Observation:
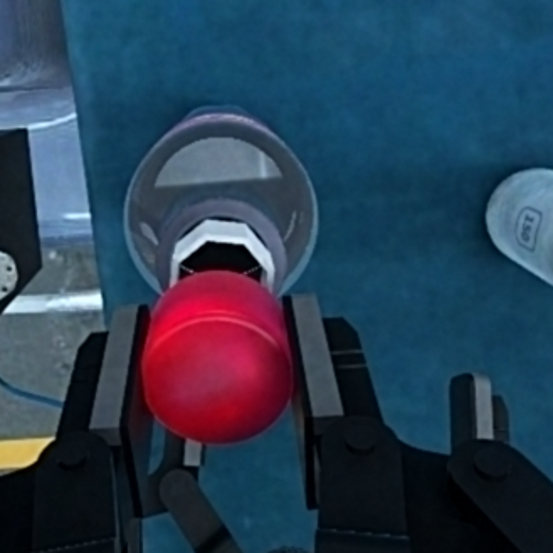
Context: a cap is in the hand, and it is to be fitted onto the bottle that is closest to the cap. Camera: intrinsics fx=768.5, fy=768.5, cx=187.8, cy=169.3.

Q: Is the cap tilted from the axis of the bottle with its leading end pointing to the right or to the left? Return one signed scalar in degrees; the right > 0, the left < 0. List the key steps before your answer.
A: Leading end at [218, 334]
10 mm back along its center line: [217, 358]
If it were straight, that would be at [218, 351]
The difference has a component of 0.8 px to the left
At about 4.93 px/mm, that's 0.8 / 4.93 = 0.2 mm
Its back end leans asin(0.2 / 10) = 1° that way, so its leading end points to the right
Answer: 1
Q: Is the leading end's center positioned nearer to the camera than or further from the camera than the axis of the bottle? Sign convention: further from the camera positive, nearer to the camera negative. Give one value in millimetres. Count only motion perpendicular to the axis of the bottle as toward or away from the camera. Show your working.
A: Leading end at [218, 334], bottle at [221, 285]
Gap along the axis ≈ 6.9 mm
Pushed straight on, it lands at [218, 324]
Its miss has a component of 38.6 px further from the camera
Scale that way ≈ 4.33 px/mm
Offset = 38.6 / 4.33 = 8.9 mm
Answer: 8.9
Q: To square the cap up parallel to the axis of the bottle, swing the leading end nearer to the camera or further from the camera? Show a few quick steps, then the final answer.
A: Leading end at [218, 334]
10 mm back along its center line: [217, 358]
If it were straight, that would be at [218, 351]
The difference has a component of 6.3 px further from the camera
At about 4.73 px/mm, that's 6.3 / 4.73 = 1.3 mm
Its back end leans asin(1.3 / 10) = 7° that way, so its leading end points nearer to the camera
Answer: Further
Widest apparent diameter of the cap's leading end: 139 px
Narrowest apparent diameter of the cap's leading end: 125 px
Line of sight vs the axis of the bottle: 16°
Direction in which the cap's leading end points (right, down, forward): [0.05, -0.26, 0.96]
